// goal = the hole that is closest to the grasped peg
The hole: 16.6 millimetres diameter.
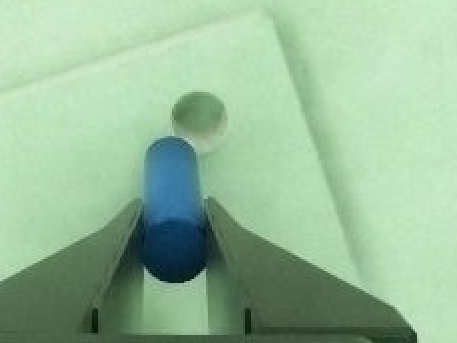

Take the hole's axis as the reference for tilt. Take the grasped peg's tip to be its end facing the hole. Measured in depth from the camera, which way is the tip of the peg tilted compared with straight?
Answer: Toward the camera
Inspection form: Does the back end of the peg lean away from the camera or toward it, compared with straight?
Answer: The back end leans 3° away from the camera.
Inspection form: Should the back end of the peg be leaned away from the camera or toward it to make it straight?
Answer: The back end should be leaned 3° toward the camera.
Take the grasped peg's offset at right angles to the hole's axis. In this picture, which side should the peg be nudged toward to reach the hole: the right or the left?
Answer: It should be nudged toward the right.
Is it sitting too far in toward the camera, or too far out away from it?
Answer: Too far out away from it
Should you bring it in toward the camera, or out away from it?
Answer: In toward the camera
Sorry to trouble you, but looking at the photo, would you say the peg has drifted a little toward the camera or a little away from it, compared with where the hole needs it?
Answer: away
